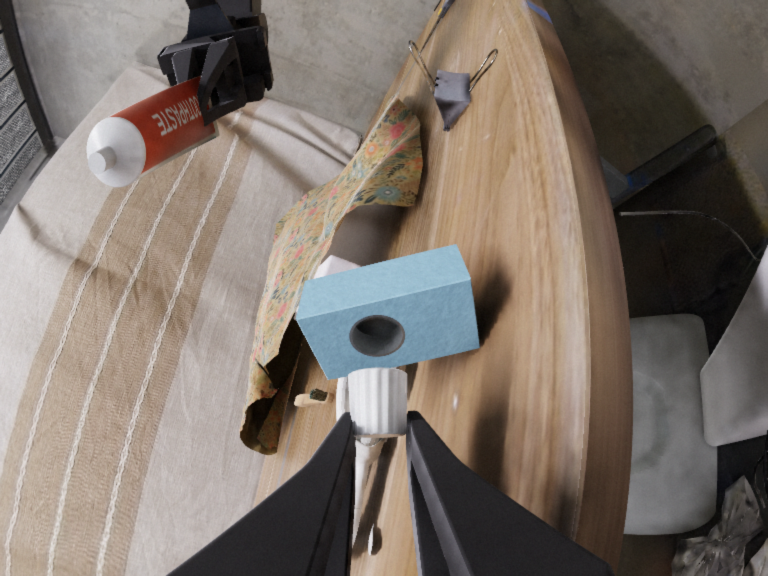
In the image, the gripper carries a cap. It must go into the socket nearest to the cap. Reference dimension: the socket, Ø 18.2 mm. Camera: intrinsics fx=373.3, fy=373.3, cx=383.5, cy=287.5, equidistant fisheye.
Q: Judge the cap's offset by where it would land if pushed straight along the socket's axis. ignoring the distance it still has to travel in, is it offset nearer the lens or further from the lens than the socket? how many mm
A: nearer the lens, 10 mm

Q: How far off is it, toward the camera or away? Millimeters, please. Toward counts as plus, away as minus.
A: +10 mm

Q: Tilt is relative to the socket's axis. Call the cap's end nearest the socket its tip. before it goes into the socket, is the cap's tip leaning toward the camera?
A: yes

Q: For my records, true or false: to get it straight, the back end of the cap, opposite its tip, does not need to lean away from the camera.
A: True

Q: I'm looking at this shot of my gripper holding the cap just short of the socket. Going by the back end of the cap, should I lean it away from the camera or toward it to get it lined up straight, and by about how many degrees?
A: Toward the camera, 29°
